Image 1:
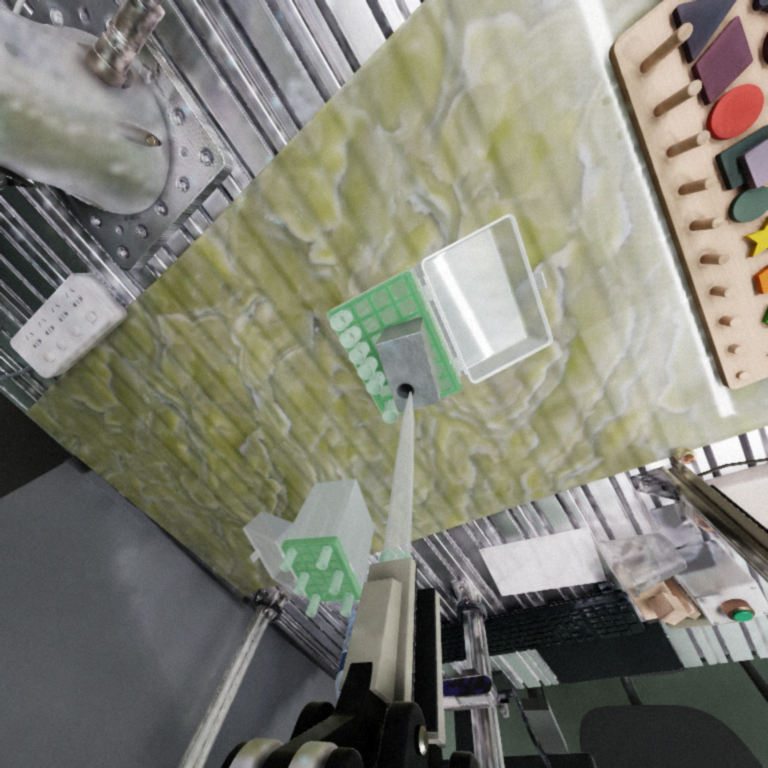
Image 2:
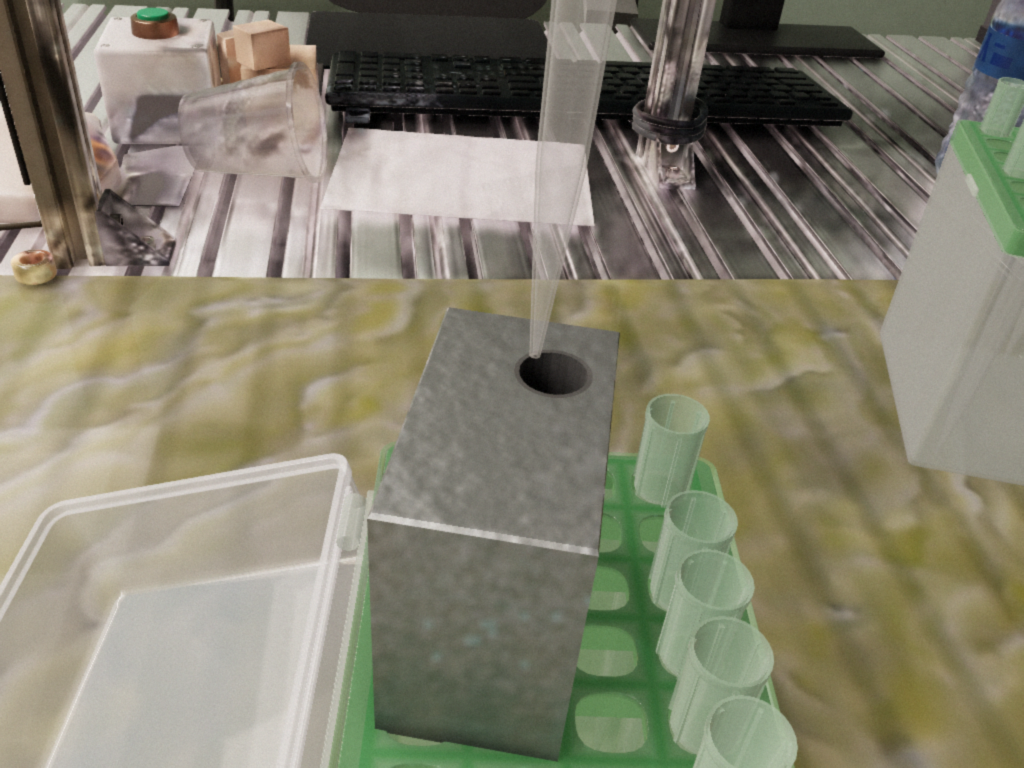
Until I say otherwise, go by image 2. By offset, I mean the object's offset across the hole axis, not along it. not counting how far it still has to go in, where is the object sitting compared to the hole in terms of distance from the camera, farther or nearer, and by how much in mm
farther, 1.4 mm
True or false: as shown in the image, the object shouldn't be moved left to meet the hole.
True
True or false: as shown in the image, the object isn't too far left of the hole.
False
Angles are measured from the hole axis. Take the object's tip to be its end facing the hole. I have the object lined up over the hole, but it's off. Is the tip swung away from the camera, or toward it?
Toward the camera.
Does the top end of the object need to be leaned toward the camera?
Yes
